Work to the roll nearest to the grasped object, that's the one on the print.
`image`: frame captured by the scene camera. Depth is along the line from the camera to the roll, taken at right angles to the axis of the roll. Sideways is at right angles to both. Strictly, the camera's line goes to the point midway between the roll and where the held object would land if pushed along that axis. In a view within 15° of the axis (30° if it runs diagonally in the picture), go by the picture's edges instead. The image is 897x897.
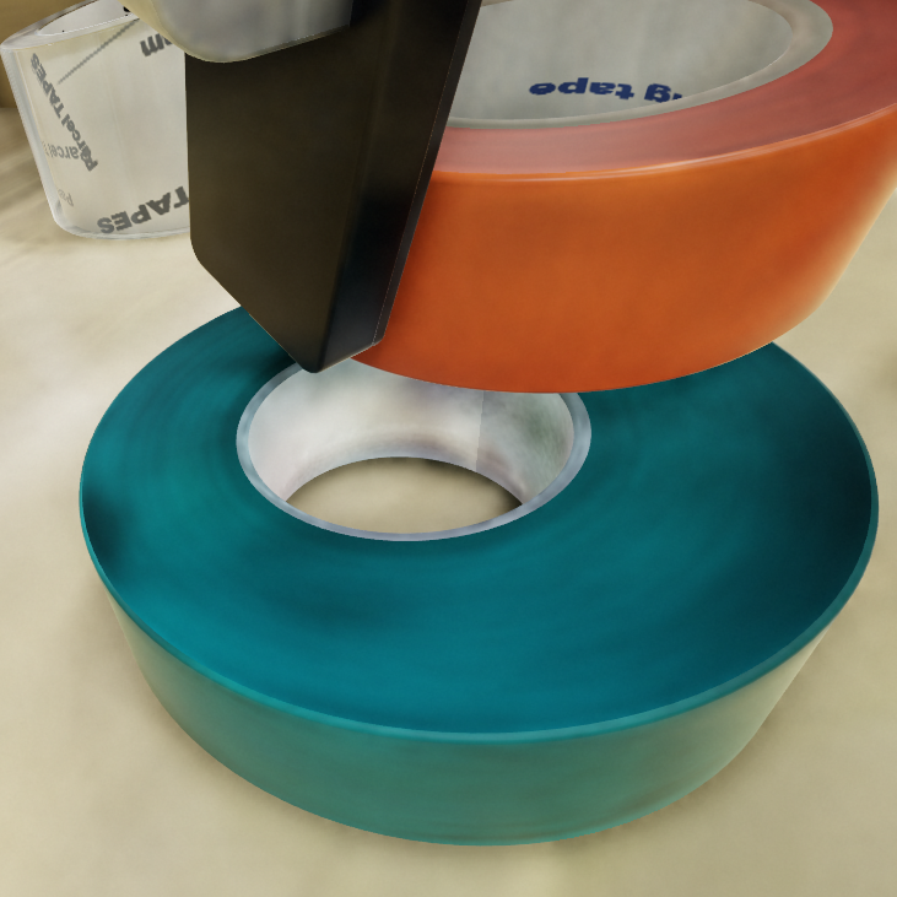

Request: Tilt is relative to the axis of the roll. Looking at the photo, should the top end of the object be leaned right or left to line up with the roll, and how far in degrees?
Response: Left, 5°

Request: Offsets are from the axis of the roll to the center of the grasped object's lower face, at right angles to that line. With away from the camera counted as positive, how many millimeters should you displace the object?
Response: -18 mm

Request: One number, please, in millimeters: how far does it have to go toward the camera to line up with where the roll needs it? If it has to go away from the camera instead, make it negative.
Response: +18 mm

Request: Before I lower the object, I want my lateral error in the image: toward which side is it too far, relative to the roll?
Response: The right.

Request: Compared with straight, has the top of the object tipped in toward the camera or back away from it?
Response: It has tipped 3 degrees in toward the camera.

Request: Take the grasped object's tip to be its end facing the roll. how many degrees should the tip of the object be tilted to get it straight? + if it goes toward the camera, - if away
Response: +3°

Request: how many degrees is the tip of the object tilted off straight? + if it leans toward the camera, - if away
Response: -3°
